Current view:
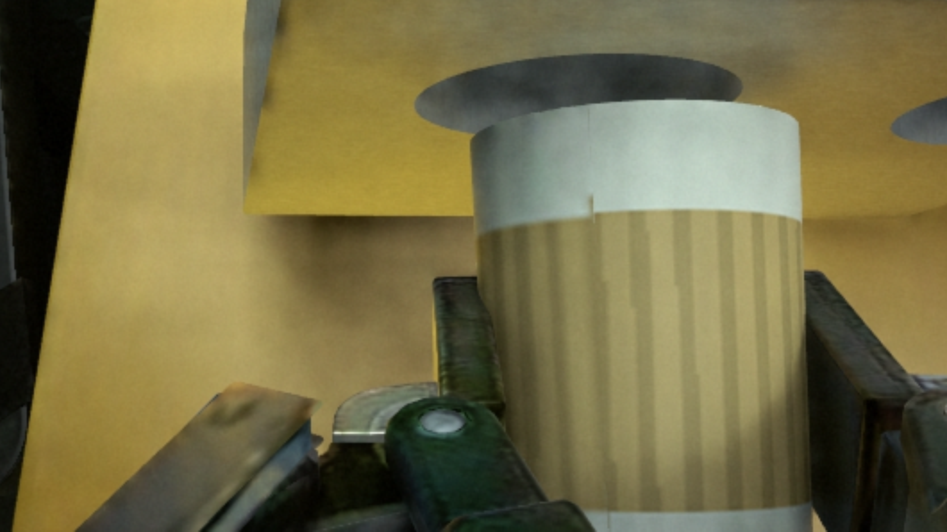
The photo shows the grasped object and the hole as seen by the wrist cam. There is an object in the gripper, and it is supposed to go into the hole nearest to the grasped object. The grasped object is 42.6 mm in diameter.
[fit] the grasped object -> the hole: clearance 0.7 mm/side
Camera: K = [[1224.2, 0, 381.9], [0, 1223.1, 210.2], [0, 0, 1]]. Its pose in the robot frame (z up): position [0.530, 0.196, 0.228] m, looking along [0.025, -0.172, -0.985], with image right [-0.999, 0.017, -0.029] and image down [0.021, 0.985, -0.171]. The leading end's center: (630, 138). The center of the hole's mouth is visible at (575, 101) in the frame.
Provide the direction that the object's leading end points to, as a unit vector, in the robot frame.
[0.00, -1.00, 0.02]
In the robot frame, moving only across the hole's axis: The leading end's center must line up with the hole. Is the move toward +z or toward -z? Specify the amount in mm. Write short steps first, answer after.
Move to the right ≈ -7.1 mm, along [-0.99, 0.00, 0.16]
Move further from the camera ≈ 1.9 mm, along [-0.16, 0.00, -0.99]
z: -7.1 × 0.16 + 1.9 × -0.99 = -3.0 mm
=> 3.0 mm -z
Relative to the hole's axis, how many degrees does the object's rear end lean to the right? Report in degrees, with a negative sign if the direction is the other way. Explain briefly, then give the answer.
Leading end at (630, 138)
30 mm back along its center line: (640, 364)
If it were straight, that would be at (642, 364)
The difference has a component of 1.8 px to the left
At about 7.9 px/mm, that's 1.8 / 7.9 = 0.2 mm
Its rear end leans asin(0.2 / 30) = 0° that way
=> 0
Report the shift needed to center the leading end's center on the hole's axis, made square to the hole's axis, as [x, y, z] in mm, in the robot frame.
[6.7, 0.0, -3.0]
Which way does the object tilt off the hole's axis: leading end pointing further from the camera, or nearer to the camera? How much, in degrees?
1° nearer
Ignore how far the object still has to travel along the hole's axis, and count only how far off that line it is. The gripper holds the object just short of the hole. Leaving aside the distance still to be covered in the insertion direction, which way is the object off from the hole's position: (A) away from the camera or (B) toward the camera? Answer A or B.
B
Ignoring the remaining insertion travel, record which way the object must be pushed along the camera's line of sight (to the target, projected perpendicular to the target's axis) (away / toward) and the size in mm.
Away, 1.9 mm
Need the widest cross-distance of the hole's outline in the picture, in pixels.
329
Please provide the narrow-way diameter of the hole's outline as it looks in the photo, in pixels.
83
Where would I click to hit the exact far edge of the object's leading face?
(628, 167)
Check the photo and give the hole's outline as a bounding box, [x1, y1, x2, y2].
[414, 53, 742, 138]
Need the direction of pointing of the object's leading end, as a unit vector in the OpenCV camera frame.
[-0.01, -0.99, 0.15]
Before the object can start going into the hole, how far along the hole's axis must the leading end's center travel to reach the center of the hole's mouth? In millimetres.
6.0 mm
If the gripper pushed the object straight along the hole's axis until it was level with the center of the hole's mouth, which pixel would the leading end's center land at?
(627, 94)
